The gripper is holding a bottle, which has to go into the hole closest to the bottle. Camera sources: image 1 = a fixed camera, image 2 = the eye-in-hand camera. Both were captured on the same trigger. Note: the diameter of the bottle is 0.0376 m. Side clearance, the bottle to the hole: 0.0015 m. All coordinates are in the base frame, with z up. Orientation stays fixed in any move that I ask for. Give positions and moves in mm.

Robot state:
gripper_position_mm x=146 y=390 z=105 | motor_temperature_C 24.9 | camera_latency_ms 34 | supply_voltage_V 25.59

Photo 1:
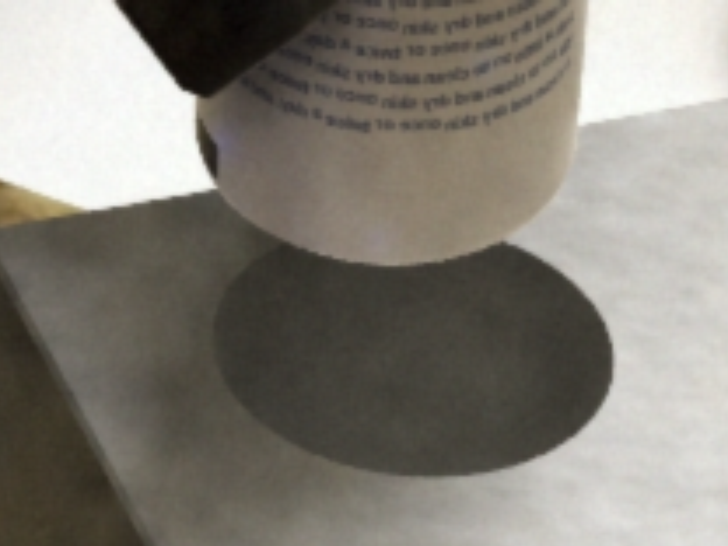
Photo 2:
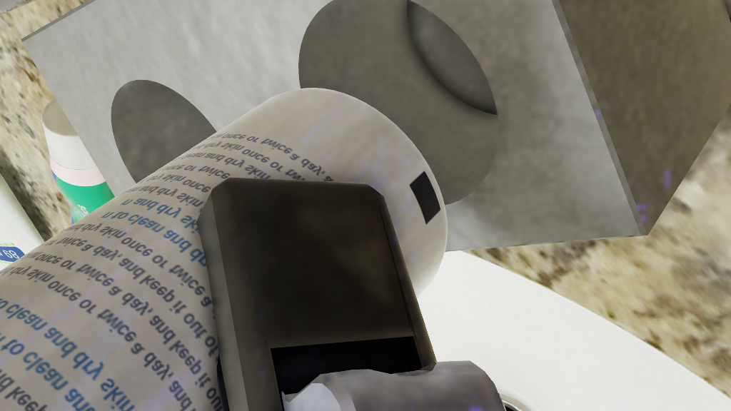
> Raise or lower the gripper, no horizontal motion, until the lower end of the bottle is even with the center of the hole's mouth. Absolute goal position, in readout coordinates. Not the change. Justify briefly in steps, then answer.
Now at x=146 y=390 z=105
Move by x=0 y=0 z=-20
x: 146 + 0 = 146
y: 390 + 0 = 390
z: 105 - 20 = 85
Final answer: x=146 y=390 z=85
